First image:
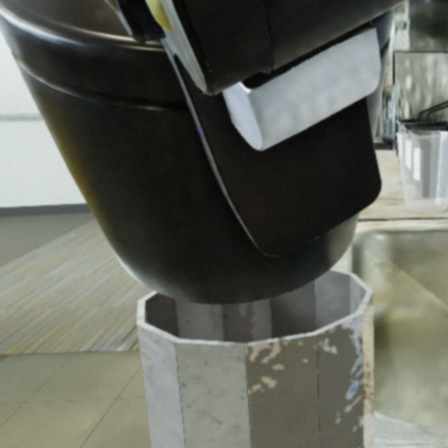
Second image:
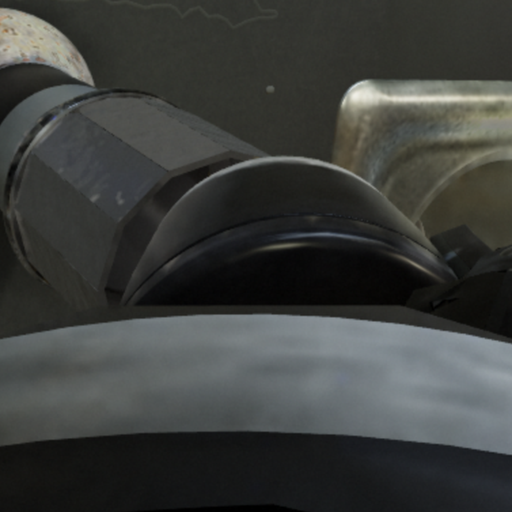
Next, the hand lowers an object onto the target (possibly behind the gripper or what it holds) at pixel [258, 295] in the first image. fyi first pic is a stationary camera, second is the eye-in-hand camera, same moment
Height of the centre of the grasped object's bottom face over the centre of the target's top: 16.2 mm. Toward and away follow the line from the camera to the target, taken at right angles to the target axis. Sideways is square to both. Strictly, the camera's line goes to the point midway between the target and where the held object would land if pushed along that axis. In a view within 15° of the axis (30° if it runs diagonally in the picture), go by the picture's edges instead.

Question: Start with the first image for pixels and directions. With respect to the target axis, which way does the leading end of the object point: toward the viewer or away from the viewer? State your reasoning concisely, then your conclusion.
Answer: If it were straight, the object would be seen about 77° from end-on
It's seen about 49° from end-on
Its tail end leans 77 - 49 = 28° toward the viewer, so its leading end points away from the viewer
Answer: away
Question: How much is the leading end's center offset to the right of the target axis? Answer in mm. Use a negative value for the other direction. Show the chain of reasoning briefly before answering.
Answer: Leading end at (240, 219), target at (258, 295)
Gap along the axis ≈ 16.2 mm
Pushed straight on, it lands at (245, 289)
Its miss has a component of 12.4 px to the left
Scale that way ≈ 4.72 px/mm
Offset = 12.4 / 4.72 = 2.6 mm
Answer: -2.6
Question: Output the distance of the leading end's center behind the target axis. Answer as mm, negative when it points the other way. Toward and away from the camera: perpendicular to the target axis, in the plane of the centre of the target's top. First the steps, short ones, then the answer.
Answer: The first image: leading end at (240, 219), target at (258, 295)
The second image: leading end at (282, 286), target at (219, 273)
Let g be the gap along the axis, d the offset away from the first image's camera, and s the offset to the right in the first image
s ≈ -2.6 mm
In the first image it looks 16.7 mm out along the axis: 0.94 g + 0.34 d = 16.7
In the second image it looks -5.0 mm across the axis (down is positive): -0.72 d + 0.69 s = -5.0
Solving: g = 16.2 mm, d = 4.5 mm
Answer: 4.5
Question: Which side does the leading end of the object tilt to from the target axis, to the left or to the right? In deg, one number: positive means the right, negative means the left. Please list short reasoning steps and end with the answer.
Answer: Leading end at (240, 219)
10 mm back along its center line: (235, 182)
If it were straight, that would be at (237, 173)
The difference has a component of 2.0 px to the left
At about 5.01 px/mm, that's 2.0 / 5.01 = 0.4 mm
Its tail end leans asin(0.4 / 10) = 2° that way, so its leading end points to the right
Answer: 2
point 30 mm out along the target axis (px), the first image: (249, 156)
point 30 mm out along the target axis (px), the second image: (302, 336)
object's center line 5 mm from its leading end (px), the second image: (283, 297)
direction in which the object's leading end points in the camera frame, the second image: [-0.12, -0.33, 0.93]
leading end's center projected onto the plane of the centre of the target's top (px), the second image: (239, 256)
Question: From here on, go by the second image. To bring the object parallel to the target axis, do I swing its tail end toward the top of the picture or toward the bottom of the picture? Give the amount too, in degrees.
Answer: up, 18°
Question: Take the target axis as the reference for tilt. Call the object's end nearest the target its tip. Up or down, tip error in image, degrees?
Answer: Up 18°
